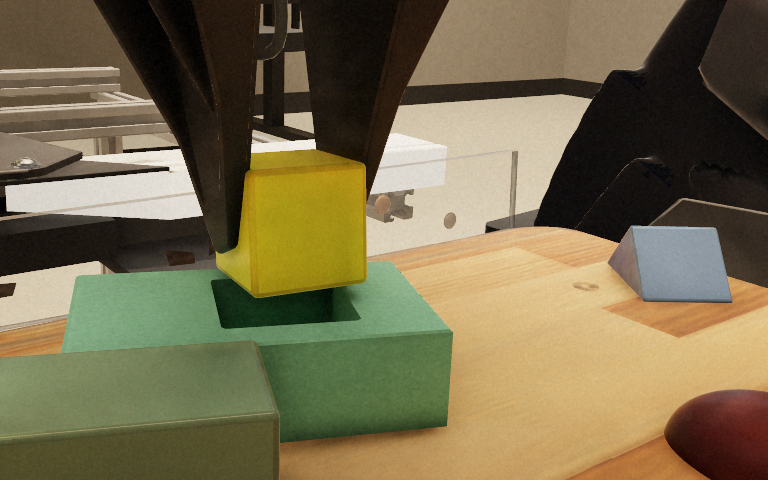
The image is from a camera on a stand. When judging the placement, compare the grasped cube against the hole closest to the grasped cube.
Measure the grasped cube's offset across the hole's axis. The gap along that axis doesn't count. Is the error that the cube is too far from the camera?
Yes
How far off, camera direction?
10.1 mm too far from the camera.
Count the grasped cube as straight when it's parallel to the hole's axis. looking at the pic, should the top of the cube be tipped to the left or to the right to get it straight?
right
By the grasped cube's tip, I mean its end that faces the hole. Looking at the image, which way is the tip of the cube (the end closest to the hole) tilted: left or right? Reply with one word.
right
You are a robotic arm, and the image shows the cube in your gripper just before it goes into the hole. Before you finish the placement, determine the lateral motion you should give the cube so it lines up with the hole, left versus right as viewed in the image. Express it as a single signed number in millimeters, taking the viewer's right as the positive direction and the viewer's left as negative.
-1.8 mm
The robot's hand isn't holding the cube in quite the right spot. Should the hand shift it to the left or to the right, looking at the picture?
It should shift it to the left.
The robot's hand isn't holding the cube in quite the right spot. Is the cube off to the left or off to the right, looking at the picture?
It's off to the right.
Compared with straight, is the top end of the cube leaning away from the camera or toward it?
Away
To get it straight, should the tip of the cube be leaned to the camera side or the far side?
Lean it 4° to the far side.
